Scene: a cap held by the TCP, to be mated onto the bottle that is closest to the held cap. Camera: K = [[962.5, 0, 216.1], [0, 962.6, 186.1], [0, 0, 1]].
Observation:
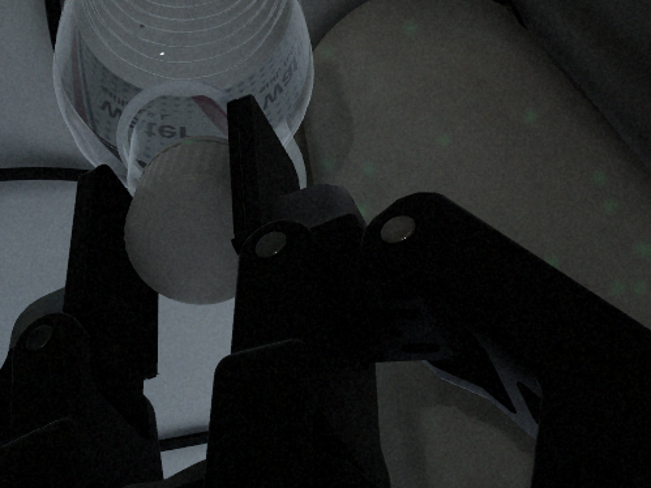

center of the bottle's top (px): (182, 183)
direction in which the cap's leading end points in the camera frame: [0.09, -0.41, 0.91]
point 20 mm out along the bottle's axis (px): (181, 243)
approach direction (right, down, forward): [-0.03, -0.56, 0.83]
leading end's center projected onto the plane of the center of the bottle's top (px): (205, 183)
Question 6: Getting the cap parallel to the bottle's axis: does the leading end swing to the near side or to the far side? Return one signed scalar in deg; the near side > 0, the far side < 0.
9
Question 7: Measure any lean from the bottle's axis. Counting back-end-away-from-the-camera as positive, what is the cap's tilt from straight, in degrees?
-9 degrees
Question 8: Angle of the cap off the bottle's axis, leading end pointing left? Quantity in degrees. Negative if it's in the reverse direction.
-7
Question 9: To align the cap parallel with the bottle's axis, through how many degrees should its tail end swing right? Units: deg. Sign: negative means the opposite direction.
7
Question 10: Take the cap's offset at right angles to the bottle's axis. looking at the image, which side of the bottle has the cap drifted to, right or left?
right
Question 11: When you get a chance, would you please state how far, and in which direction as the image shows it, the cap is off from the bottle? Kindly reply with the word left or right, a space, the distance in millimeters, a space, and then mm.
right 4.8 mm
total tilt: 12°
